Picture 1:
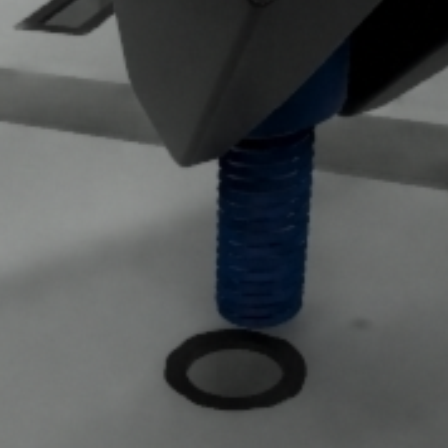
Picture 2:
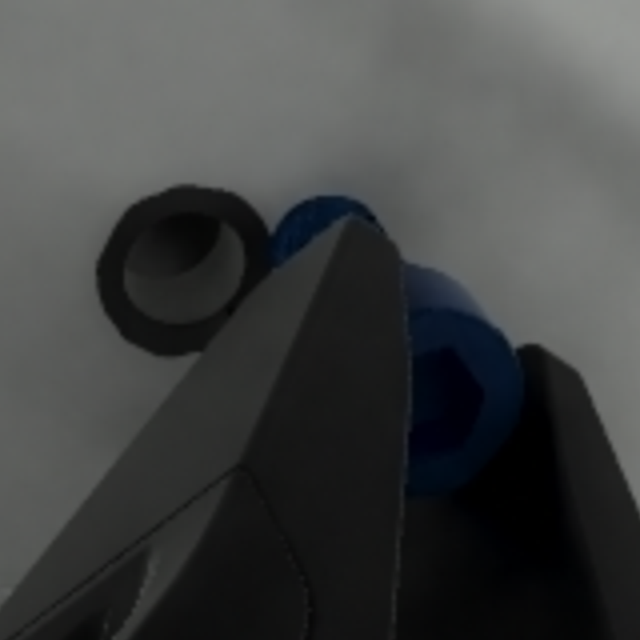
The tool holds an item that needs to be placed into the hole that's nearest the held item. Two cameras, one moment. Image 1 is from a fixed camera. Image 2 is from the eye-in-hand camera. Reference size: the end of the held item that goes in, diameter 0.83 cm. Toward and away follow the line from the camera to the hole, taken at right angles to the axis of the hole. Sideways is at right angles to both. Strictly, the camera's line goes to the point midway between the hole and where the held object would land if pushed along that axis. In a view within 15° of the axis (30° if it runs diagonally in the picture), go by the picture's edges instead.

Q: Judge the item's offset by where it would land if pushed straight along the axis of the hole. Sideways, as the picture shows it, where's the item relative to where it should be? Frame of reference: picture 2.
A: Too far right

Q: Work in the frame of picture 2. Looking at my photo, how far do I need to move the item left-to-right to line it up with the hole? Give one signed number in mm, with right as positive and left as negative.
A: -9 mm
